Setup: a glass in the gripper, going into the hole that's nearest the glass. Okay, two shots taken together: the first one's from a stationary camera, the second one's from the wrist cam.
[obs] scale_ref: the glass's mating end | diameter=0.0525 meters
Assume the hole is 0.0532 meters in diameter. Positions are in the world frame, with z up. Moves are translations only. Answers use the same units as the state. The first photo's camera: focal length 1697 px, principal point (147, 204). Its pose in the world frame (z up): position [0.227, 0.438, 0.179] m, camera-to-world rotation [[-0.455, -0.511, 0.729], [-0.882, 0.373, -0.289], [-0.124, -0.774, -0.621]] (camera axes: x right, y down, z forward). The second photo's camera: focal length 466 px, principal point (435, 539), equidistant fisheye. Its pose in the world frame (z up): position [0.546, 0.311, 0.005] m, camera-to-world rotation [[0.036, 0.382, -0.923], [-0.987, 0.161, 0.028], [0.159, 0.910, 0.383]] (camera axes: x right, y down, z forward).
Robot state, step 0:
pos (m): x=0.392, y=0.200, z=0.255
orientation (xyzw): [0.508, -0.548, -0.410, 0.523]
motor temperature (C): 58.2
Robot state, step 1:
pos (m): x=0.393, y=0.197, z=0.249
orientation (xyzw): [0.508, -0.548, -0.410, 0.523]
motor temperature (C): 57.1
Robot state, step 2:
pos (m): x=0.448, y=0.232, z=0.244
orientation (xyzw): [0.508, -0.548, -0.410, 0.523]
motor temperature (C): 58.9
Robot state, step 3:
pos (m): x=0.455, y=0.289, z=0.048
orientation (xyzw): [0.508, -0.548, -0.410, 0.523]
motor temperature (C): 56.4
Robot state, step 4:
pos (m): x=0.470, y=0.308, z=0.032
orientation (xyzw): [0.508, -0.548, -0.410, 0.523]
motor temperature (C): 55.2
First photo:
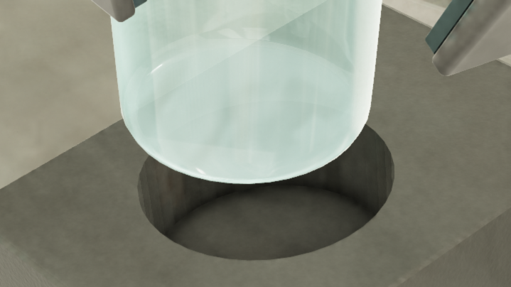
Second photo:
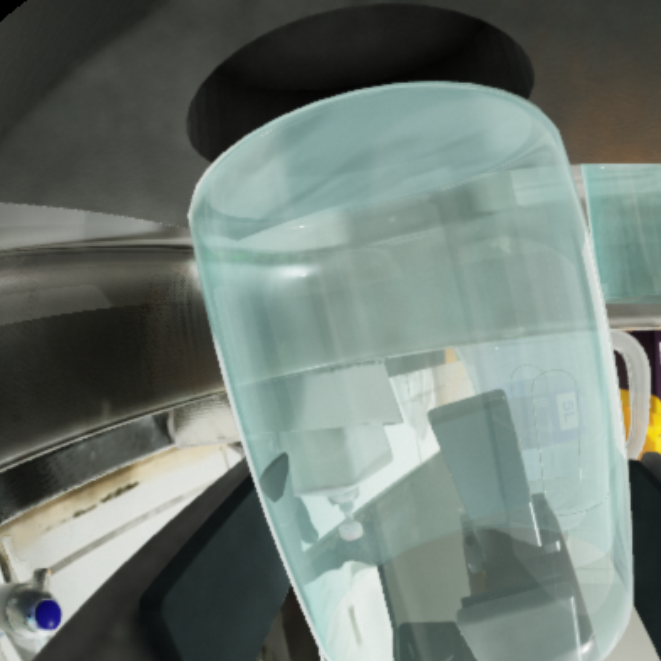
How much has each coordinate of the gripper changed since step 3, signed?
x=0.015, y=0.019, z=-0.016
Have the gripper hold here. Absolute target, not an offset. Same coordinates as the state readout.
x=0.470, y=0.308, z=0.032
